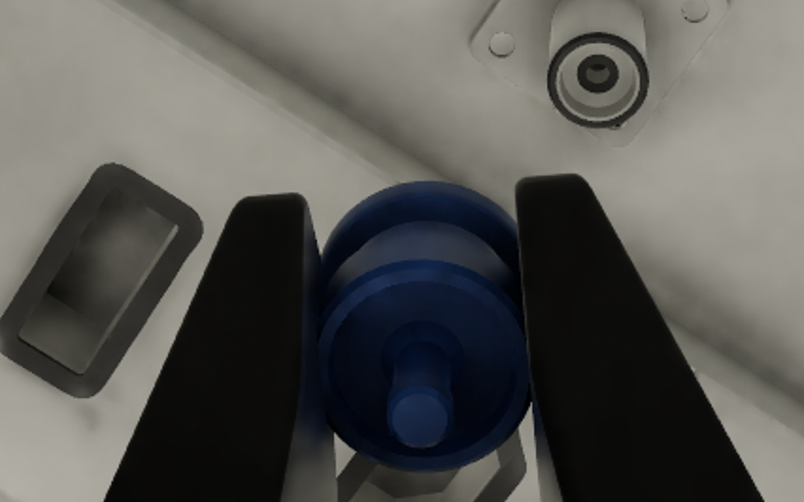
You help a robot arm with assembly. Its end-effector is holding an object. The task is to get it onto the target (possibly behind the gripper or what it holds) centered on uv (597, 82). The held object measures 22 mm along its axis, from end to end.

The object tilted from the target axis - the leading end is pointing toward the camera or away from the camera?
away
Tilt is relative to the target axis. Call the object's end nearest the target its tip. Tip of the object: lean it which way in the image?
Right
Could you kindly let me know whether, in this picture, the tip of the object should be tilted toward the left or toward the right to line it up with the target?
The tip should be tilted toward the right.
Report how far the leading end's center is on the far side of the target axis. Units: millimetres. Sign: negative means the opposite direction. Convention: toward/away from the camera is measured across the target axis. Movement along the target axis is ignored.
+1
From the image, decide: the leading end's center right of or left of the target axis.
left
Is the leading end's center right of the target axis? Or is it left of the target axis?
left
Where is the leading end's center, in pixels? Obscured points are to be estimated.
(427, 283)
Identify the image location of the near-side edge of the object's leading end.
(435, 177)
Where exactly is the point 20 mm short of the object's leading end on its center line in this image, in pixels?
(421, 404)
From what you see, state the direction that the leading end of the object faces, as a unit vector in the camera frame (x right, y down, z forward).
[0.07, -0.26, 0.96]
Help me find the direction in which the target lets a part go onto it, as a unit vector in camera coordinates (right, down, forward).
[0.14, -0.35, 0.93]
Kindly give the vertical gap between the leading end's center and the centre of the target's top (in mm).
40 mm
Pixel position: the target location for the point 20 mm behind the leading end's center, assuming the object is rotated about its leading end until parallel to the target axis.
(399, 432)
